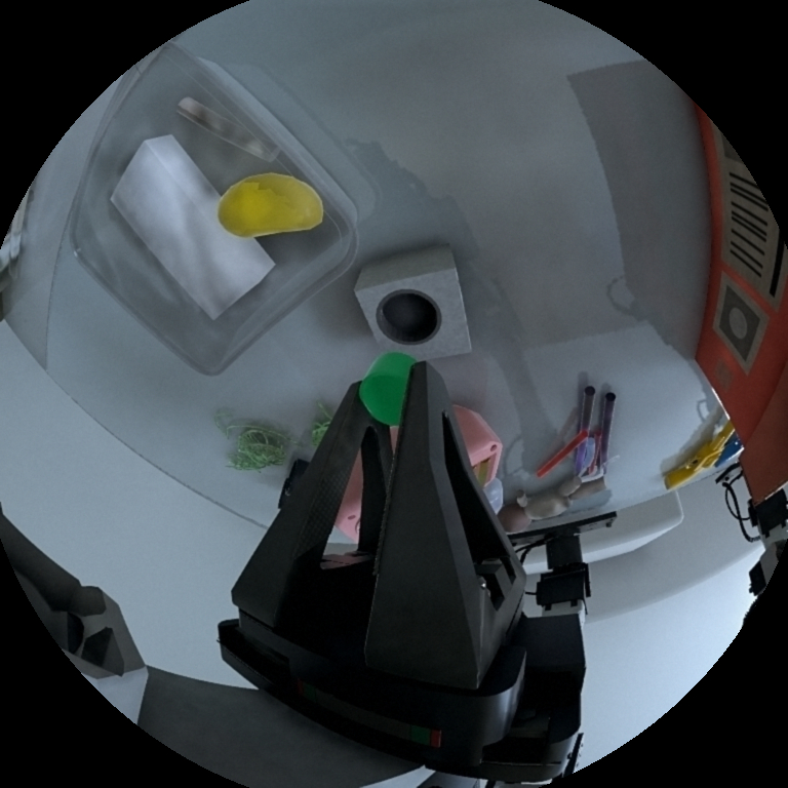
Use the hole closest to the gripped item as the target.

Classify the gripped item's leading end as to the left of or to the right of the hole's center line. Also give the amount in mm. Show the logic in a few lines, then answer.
Leading end at [399, 379], hole at [408, 318]
Gap along the axis ≈ 27.8 mm
Pushed straight in, it lands at [403, 330]
Its miss has a component of 4.4 px to the left
Scale that way ≈ 2.47 px/mm
Offset = 4.4 / 2.47 = 1.8 mm
=> left, 1.8 mm
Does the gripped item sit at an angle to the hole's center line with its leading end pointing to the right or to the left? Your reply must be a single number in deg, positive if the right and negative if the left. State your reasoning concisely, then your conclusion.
Leading end at [399, 379]
10 mm back along its center line: [391, 397]
If it were straight, that would be at [397, 401]
The difference has a component of 6.2 px to the left
At about 3.14 px/mm, that's 6.2 / 3.14 = 2.0 mm
Its tail end leans asin(2.0 / 10) = 12° that way, so its leading end points to the right
=> 12
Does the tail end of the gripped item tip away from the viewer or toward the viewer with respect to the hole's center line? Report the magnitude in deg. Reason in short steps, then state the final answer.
Leading end at [399, 379]
10 mm back along its center line: [391, 397]
If it were straight, that would be at [397, 401]
The difference has a component of 3.4 px toward the viewer
At about 1.99 px/mm, that's 3.4 / 1.99 = 1.7 mm
Its tail end leans asin(1.7 / 10) = 10° that way, so its leading end points away from the viewer
=> toward, 10 deg
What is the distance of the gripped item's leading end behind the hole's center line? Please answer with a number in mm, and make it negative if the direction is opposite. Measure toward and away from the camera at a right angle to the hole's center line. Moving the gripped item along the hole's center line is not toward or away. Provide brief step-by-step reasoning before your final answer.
Leading end at [399, 379], hole at [408, 318]
Gap along the axis ≈ 27.8 mm
Pushed straight in, it lands at [403, 330]
Its miss has a component of 12.0 px away from the viewer
Scale that way ≈ 1.99 px/mm
Offset = 12.0 / 1.99 = 6.0 mm
=> 6.0
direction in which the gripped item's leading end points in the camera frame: [0.26, -0.61, 0.75]
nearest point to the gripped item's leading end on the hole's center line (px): [405, 367]
